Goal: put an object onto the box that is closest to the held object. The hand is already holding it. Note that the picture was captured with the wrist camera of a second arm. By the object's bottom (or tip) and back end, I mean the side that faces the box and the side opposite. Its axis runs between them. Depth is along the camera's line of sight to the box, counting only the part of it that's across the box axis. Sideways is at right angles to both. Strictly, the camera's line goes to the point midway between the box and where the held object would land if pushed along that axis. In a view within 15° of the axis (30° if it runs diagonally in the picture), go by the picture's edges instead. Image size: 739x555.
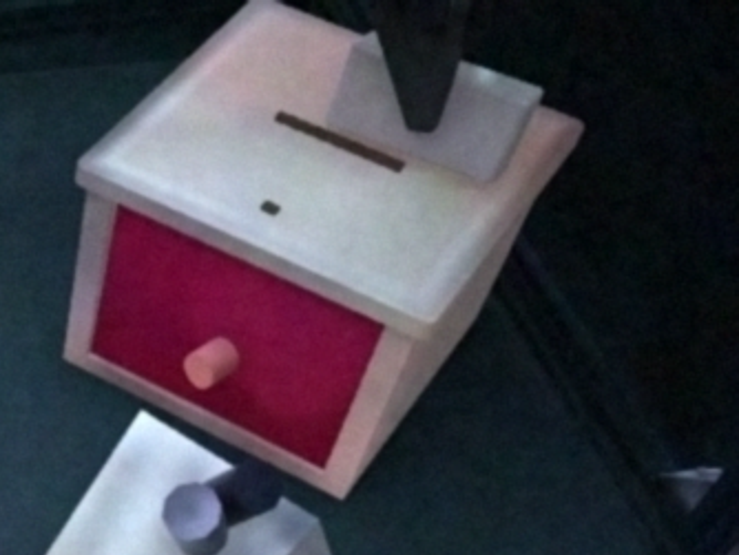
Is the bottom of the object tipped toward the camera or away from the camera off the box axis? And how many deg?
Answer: Toward, 15.1 degrees
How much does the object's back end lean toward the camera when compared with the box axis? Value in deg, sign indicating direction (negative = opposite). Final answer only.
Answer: -15.1
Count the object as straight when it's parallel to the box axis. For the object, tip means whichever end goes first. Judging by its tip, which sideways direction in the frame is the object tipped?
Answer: Left
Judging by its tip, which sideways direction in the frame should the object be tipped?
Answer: Right
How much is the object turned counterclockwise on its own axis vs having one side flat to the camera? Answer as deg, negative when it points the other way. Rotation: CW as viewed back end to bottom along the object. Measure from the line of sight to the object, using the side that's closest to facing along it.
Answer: -9.3
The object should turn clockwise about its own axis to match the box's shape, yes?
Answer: Yes
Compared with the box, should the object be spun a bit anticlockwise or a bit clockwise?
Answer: clockwise
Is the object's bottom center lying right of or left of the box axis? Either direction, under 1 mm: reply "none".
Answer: Right
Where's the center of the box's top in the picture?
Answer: (334, 142)
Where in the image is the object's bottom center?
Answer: (414, 145)
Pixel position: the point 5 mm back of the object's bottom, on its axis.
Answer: (419, 133)
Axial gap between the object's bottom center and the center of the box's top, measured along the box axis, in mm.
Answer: 3.8 mm
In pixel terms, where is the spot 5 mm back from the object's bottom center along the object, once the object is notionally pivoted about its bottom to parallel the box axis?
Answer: (418, 135)
